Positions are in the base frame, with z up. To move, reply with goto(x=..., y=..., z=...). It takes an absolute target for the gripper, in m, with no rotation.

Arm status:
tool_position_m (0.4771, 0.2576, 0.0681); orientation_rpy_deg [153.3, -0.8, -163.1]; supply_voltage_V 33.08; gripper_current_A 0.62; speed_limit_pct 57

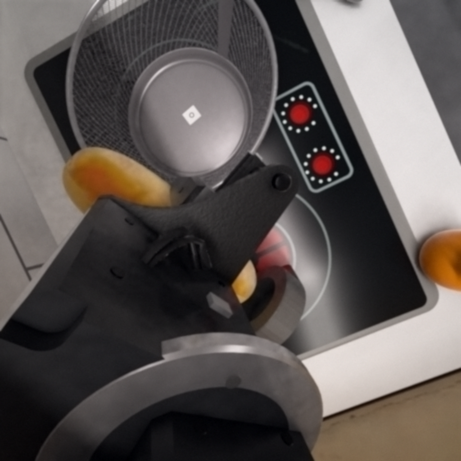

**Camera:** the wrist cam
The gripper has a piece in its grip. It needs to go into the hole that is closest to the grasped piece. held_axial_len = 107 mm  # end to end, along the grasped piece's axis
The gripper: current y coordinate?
0.2576 m
